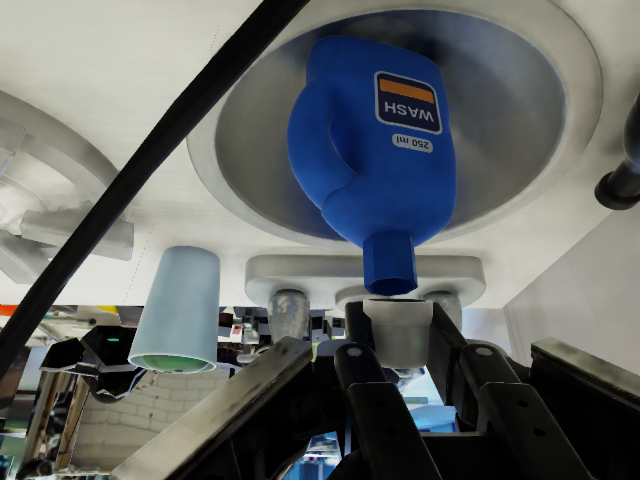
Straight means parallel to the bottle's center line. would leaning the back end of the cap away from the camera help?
no
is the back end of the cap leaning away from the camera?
yes
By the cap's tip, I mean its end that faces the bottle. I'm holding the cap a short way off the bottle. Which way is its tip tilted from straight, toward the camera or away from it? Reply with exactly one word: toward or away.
toward
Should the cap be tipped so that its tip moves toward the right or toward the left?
Its tip should move toward the left.
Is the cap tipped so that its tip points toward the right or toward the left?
Its tip points toward the right.
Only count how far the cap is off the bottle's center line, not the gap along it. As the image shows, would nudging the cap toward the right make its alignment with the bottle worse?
Yes
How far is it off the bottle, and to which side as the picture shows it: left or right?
2 mm to the right
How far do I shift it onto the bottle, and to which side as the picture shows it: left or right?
2 mm to the left
